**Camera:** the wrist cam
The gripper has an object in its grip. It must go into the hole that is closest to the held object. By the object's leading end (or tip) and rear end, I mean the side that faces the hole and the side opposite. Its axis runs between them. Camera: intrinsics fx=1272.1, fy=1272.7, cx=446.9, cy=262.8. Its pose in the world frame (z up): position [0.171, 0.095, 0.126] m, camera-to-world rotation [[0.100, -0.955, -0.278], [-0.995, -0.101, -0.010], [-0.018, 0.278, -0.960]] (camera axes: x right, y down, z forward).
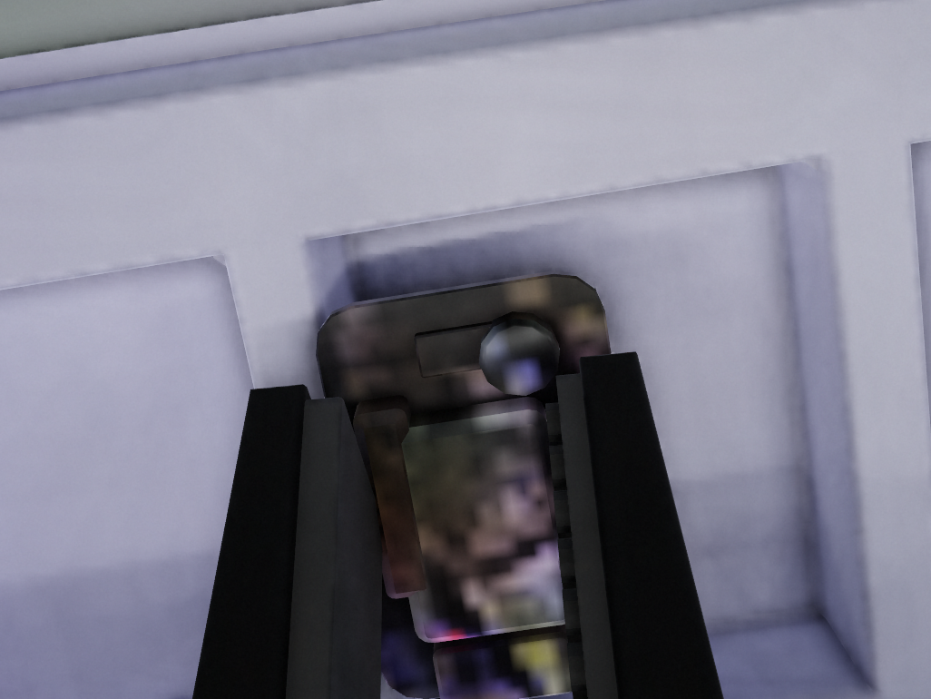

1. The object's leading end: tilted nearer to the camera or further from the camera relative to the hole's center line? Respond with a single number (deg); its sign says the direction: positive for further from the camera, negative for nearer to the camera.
3
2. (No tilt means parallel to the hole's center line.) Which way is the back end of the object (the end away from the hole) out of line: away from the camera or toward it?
Toward it
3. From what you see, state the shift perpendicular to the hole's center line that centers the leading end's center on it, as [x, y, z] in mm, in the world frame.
[1.3, -10.9, 0.0]
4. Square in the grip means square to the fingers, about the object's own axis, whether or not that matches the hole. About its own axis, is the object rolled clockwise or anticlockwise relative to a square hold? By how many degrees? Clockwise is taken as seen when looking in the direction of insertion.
3° anticlockwise
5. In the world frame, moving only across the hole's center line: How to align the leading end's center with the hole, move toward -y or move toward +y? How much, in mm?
10.9 mm -y
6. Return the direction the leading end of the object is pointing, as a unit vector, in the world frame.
[-0.05, -0.01, -1.00]
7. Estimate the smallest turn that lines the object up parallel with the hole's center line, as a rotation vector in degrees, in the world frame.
[1, -3, 0]
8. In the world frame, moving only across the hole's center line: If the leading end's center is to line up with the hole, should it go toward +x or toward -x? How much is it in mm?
1.3 mm +x
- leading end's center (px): (487, 490)
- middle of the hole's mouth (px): (603, 478)
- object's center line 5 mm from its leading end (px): (487, 512)
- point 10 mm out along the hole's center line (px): (614, 528)
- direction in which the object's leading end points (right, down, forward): [0.03, -0.23, 0.97]
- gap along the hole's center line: 2.4 mm
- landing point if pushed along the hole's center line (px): (487, 479)
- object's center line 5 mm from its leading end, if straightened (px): (488, 515)
